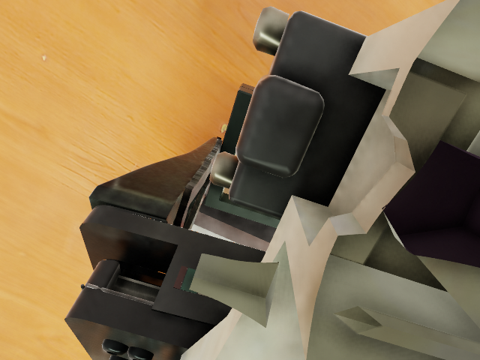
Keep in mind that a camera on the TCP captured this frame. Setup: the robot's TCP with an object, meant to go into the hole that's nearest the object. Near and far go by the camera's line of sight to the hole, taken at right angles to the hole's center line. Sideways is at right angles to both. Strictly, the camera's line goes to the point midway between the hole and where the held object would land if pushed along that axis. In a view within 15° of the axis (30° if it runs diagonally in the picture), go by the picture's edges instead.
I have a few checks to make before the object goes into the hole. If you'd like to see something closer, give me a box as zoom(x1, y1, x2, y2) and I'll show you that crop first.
zoom(150, 100, 340, 290)
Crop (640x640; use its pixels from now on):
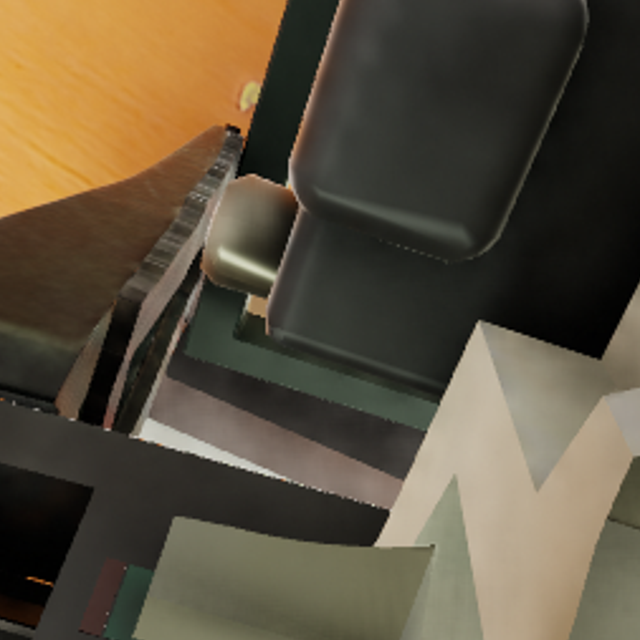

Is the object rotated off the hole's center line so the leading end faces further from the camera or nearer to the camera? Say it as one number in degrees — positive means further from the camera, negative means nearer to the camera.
-5

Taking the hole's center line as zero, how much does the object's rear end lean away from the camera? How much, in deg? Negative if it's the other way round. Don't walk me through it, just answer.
5

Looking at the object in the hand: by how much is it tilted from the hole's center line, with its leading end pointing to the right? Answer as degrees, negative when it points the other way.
12

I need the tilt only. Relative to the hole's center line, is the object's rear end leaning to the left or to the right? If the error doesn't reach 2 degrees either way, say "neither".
Left

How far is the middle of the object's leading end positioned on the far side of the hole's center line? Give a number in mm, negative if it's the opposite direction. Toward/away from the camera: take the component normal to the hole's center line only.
-0.6
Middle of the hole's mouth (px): [348, 421]
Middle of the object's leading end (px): [374, 391]
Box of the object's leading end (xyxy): [181, 310, 558, 476]
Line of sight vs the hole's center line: 42 degrees
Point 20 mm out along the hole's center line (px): [399, 363]

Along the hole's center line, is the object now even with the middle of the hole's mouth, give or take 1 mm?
No
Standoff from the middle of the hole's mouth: 11.4 mm
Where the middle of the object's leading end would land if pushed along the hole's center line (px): [347, 423]
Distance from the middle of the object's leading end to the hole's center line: 0.6 mm
